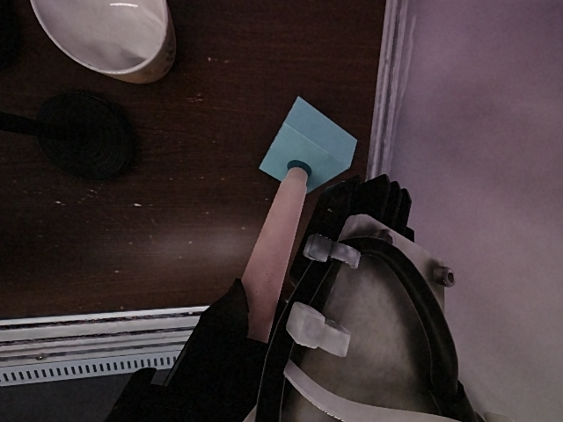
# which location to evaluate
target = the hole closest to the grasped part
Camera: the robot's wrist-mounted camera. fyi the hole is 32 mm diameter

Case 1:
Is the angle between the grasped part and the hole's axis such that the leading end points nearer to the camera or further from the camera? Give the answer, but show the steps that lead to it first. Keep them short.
If it were straight, the grasped part would be seen about 56° from end-on
It's seen about 46° from end-on
Its tail end leans 56 - 46 = 10° nearer to the camera, so its leading end points further from the camera
=> Further

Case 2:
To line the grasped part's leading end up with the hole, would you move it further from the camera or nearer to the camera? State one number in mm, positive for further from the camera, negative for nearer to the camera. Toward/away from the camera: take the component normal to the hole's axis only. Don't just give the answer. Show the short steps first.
Leading end at (297, 174), hole at (299, 169)
Gap along the axis ≈ 5.1 mm
Pushed straight in, it lands at (299, 171)
Its miss has a component of 1.7 px further from the camera
Scale that way ≈ 0.49 px/mm
Offset = 1.7 / 0.49 = 3.5 mm
=> -3.5

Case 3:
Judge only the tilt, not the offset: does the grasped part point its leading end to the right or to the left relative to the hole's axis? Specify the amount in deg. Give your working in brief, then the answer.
Leading end at (297, 174)
50 mm back along its center line: (287, 207)
If it were straight, that would be at (283, 209)
The difference has a component of 2.3 px to the right
At about 0.91 px/mm, that's 2.3 / 0.91 = 2.5 mm
Its tail end leans asin(2.5 / 50) = 3° that way, so its leading end points to the left
=> 3 degrees left
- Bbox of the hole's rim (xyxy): [287, 160, 312, 177]
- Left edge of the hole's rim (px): (287, 164)
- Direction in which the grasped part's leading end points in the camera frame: [0.28, -0.81, 0.51]
